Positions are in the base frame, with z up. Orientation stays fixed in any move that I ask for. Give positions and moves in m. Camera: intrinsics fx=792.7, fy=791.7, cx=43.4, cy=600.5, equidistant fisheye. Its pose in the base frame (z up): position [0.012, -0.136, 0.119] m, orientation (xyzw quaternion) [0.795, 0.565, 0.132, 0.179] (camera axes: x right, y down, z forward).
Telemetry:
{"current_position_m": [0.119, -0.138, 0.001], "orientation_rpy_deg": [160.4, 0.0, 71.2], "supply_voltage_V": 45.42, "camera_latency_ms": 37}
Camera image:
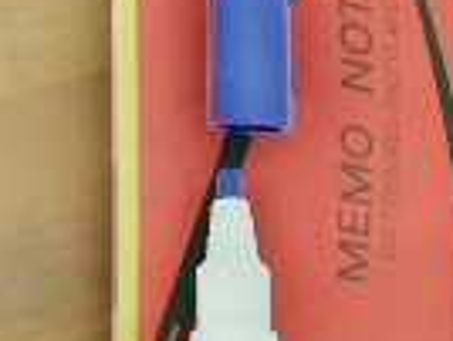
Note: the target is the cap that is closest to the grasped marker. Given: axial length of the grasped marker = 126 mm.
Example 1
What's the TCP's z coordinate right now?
0.001
